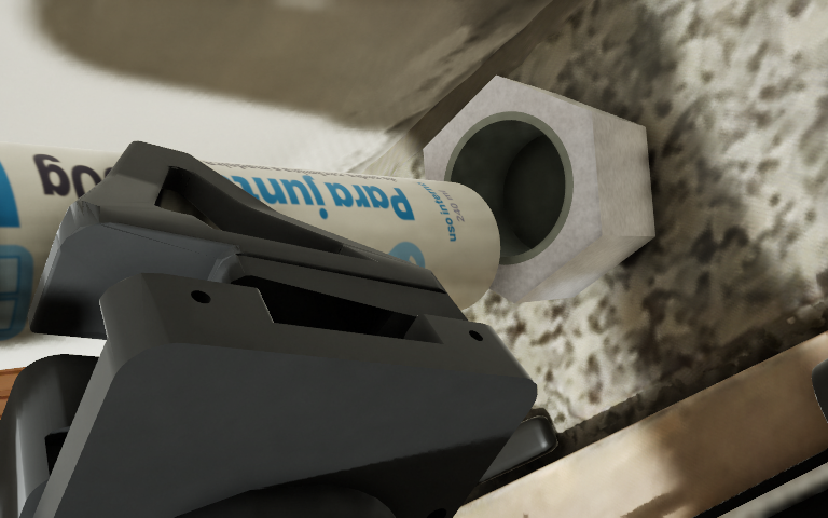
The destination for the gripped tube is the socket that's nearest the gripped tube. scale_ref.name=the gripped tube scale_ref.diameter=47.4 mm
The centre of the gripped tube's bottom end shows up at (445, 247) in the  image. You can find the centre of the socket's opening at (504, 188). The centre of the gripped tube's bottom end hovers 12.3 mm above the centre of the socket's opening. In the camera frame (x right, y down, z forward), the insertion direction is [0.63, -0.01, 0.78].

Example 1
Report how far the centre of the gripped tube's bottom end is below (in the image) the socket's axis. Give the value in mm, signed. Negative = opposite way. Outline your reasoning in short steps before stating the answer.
Leading end at (445, 247), socket at (504, 188)
Gap along the axis ≈ 12.3 mm
Pushed straight in, it lands at (464, 247)
Its miss has a component of 60.4 px toward the bottom of the picture
Scale that way ≈ 2.72 px/mm
Offset = 60.4 / 2.72 = 22.2 mm
Answer: 22.2

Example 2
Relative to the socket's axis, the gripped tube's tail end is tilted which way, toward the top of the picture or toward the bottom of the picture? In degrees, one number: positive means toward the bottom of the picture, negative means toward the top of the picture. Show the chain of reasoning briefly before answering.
Leading end at (445, 247)
50 mm back along its center line: (350, 249)
If it were straight, that would be at (350, 247)
The difference has a component of 1.2 px toward the bottom of the picture
At about 3.18 px/mm, that's 1.2 / 3.18 = 0.4 mm
Its tail end leans asin(0.4 / 50) = 0° that way
Answer: 0

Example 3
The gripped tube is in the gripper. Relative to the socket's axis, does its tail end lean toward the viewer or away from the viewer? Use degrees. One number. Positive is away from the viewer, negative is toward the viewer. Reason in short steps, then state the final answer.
Leading end at (445, 247)
50 mm back along its center line: (350, 249)
If it were straight, that would be at (350, 247)
The difference has a component of 0.3 px toward the viewer
At about 2.31 px/mm, that's 0.3 / 2.31 = 0.1 mm
Its tail end leans asin(0.1 / 50) = 0° that way
Answer: 0

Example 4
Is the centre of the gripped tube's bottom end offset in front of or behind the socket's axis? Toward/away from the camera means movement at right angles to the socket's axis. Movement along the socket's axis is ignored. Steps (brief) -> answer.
Leading end at (445, 247), socket at (504, 188)
Gap along the axis ≈ 12.3 mm
Pushed straight in, it lands at (464, 247)
Its miss has a component of 36.4 px away from the viewer
Scale that way ≈ 2.25 px/mm
Offset = 36.4 / 2.25 = 16.2 mm
Answer: Behind

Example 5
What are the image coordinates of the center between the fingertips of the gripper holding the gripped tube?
(124, 238)

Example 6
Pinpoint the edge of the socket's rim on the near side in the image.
(565, 189)

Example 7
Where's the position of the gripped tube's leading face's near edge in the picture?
(500, 251)

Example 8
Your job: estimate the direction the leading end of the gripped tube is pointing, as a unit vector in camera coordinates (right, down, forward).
[0.63, -0.02, 0.78]

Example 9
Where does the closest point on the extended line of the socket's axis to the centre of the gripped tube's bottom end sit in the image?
(485, 186)
